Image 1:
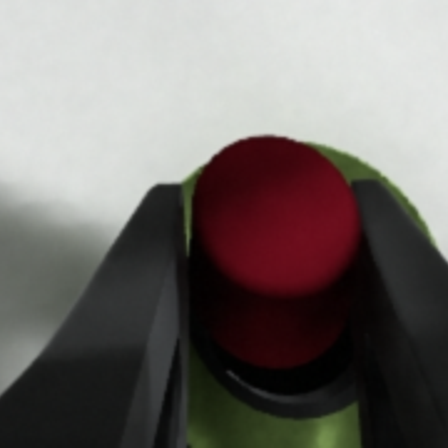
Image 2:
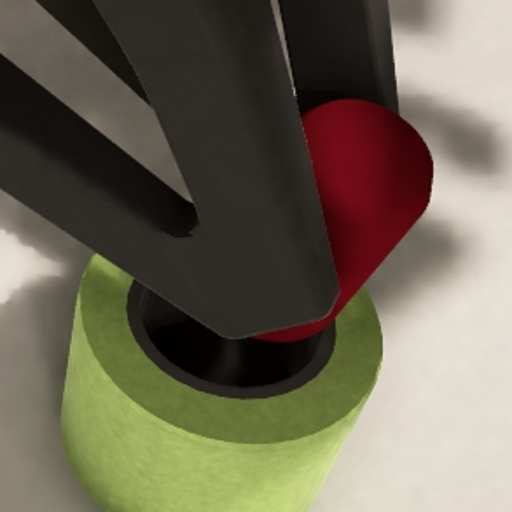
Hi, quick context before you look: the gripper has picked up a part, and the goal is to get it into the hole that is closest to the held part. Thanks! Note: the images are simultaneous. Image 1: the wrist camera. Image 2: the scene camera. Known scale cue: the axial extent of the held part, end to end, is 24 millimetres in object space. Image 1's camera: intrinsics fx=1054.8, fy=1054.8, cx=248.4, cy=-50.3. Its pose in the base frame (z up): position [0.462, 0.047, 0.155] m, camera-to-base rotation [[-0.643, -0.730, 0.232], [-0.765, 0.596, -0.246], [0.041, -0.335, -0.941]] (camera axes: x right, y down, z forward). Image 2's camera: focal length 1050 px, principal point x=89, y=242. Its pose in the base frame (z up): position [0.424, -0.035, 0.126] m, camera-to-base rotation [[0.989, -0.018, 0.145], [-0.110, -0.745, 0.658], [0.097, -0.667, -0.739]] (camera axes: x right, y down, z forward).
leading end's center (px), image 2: x=265, y=277
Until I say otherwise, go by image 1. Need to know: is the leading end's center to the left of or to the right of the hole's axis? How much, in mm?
left, 2.6 mm
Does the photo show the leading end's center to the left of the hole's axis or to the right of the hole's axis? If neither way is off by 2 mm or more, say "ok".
left
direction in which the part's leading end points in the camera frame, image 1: [-0.08, 0.54, 0.84]
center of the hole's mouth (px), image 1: x=289, y=302
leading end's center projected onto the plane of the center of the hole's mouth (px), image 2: x=255, y=306
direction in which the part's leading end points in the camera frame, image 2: [-0.26, 0.52, 0.81]
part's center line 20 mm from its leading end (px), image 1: x=290, y=222
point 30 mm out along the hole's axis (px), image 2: x=292, y=119
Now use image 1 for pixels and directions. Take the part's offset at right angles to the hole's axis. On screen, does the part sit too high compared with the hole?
Yes
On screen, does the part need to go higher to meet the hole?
No
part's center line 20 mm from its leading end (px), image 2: x=345, y=177
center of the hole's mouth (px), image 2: x=231, y=312
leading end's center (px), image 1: x=269, y=282
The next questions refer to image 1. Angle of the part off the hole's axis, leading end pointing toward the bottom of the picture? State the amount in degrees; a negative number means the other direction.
13.1
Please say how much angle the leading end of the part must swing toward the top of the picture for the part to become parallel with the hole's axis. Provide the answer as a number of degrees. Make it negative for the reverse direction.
13.1
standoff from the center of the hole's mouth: 5.4 mm
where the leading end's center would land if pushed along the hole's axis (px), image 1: x=266, y=284
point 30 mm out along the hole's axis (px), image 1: x=317, y=295
